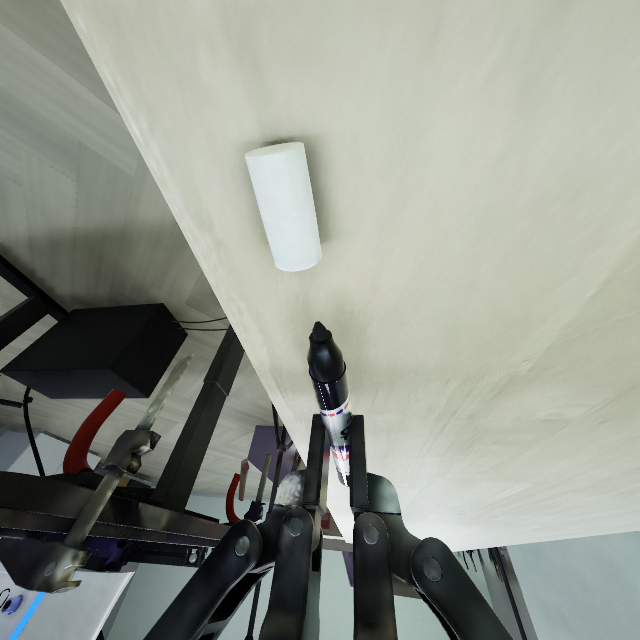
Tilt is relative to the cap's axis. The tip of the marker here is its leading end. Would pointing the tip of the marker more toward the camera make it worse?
No

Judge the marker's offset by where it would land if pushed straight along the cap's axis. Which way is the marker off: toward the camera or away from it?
Toward the camera, 9.9 mm.

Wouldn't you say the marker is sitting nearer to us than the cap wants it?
Yes

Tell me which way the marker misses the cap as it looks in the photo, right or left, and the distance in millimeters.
Right, 1.7 millimeters
